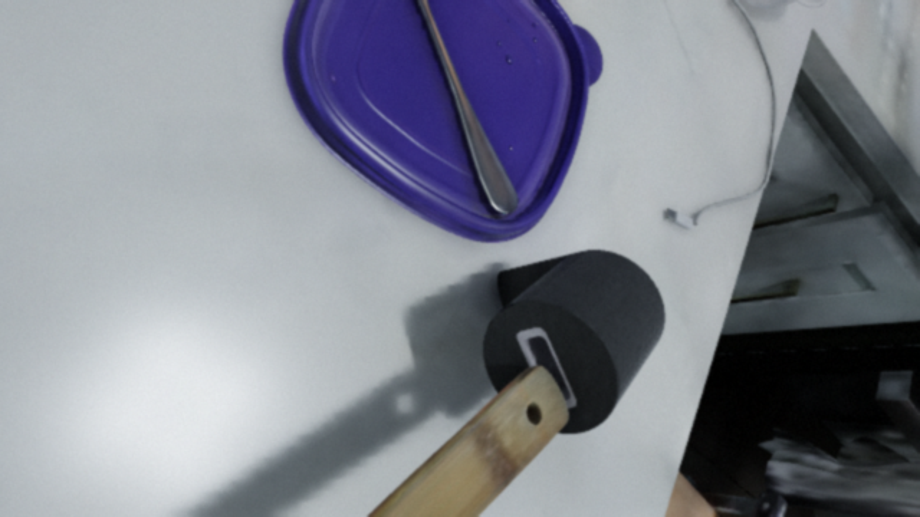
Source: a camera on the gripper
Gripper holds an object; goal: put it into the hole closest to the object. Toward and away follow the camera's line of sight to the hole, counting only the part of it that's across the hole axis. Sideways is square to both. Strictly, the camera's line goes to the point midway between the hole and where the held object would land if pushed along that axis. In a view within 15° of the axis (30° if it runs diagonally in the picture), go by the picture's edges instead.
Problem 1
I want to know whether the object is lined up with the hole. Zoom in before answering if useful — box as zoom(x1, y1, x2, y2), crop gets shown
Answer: zoom(420, 267, 670, 517)
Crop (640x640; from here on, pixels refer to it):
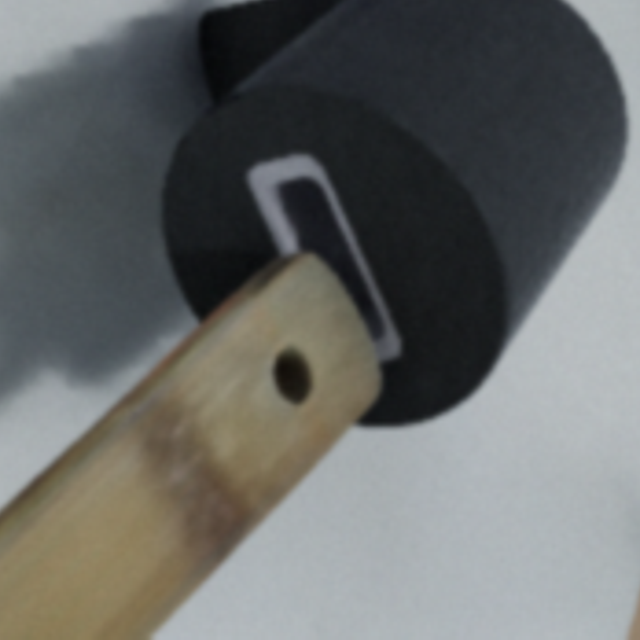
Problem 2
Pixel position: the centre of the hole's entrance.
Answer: (324,262)
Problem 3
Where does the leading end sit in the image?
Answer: (342,310)
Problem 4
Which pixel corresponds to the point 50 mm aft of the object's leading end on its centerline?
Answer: (140,506)
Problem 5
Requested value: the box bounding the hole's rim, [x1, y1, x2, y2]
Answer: [258, 173, 391, 347]
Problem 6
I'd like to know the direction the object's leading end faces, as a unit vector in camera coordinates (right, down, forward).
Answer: [0.62, -0.35, 0.70]
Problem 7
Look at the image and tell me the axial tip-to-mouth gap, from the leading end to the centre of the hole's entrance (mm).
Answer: 0.6 mm
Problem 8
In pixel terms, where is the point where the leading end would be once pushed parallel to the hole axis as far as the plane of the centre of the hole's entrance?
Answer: (343,308)
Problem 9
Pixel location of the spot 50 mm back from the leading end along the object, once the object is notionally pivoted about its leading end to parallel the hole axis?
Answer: (175,505)
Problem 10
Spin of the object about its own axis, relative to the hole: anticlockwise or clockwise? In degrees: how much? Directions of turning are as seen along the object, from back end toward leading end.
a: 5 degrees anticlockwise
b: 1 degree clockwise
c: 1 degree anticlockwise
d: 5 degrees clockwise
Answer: a
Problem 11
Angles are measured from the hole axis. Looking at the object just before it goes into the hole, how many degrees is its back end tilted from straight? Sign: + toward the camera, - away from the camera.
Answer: -6°
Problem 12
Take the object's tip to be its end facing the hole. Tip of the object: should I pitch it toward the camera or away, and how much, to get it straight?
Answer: Away, 6°
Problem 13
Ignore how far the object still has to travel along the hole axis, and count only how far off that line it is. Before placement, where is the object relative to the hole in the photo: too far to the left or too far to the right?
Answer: It's too far to the right.
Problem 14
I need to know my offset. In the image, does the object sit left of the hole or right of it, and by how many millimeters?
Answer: Right of it, 6.6 mm
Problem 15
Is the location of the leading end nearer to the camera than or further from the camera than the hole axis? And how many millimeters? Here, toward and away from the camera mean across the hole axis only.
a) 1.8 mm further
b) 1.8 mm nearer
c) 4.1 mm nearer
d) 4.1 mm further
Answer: d
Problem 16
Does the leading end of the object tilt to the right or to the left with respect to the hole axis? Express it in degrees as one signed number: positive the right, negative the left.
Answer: 4
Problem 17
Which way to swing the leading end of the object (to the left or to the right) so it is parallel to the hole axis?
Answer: Left
